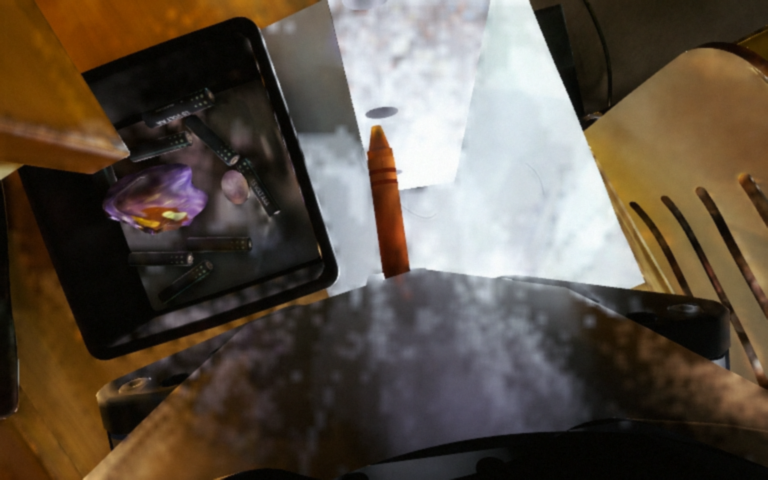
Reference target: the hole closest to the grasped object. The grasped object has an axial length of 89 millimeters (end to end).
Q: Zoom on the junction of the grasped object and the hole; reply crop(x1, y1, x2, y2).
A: crop(300, 80, 470, 250)
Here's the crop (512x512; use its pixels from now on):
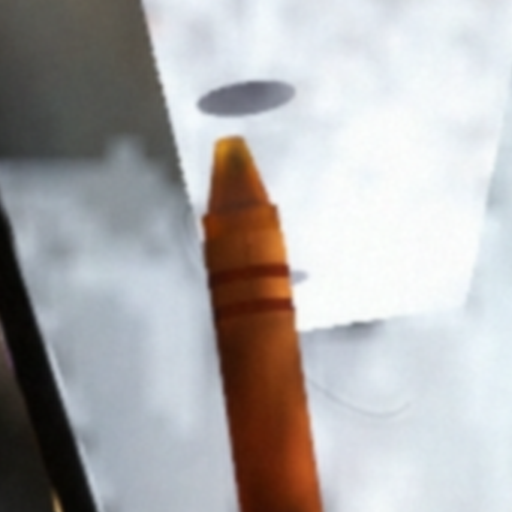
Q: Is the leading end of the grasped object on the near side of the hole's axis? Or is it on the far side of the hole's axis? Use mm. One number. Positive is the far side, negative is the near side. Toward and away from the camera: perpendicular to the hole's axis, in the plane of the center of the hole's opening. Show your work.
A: Leading end at (229, 138), hole at (246, 99)
Gap along the axis ≈ 3.4 mm
Pushed straight in, it lands at (226, 117)
Its miss has a component of 15.3 px to the far side
Scale that way ≈ 4.08 px/mm
Offset = 15.3 / 4.08 = 3.8 mm
Answer: 3.8
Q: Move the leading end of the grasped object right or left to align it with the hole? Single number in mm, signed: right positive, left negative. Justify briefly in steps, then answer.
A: Leading end at (229, 138), hole at (246, 99)
Gap along the axis ≈ 3.4 mm
Pushed straight in, it lands at (226, 117)
Its miss has a component of 22.6 px left
Scale that way ≈ 7.02 px/mm
Offset = 22.6 / 7.02 = 3.2 mm
Answer: 3.2
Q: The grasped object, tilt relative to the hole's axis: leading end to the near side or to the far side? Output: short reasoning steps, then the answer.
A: If it were straight, the grasped object would be seen about 57° from end-on
It's seen about 71° from end-on
Its tail end leans 71 - 57 = 14° to the far side, so its leading end points to the near side
Answer: Near side
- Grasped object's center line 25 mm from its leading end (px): (253, 309)
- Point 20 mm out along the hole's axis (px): (265, 224)
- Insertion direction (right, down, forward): [-0.13, -0.94, 0.30]
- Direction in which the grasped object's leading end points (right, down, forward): [-0.14, -0.99, 0.07]
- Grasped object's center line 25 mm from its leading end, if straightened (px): (252, 295)
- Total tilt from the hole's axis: 14°
